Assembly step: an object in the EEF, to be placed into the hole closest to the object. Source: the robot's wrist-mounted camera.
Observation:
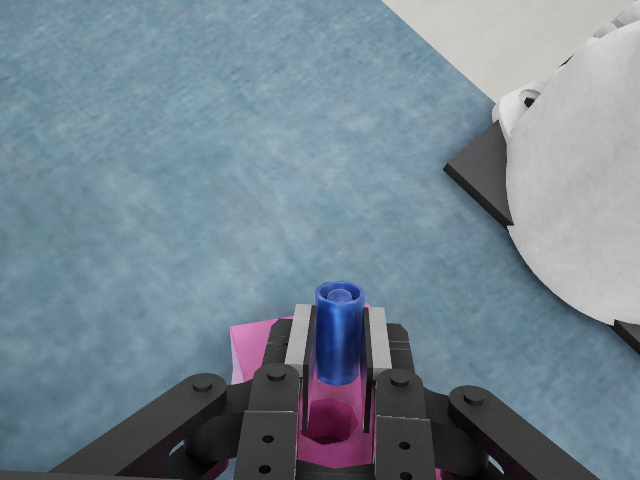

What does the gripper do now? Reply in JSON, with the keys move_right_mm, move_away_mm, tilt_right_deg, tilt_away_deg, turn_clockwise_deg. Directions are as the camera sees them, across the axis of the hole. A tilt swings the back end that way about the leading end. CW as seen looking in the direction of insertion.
{"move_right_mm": -2.8, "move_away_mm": -10.5, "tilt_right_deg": -1, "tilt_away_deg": -8, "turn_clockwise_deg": 0}
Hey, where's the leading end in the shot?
(336, 372)
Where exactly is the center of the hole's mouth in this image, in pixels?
(327, 420)
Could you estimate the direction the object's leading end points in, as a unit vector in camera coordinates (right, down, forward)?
[-0.03, 0.92, 0.40]
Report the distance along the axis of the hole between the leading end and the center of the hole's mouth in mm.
11.8 mm
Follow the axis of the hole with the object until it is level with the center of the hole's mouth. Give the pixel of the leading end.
(335, 397)
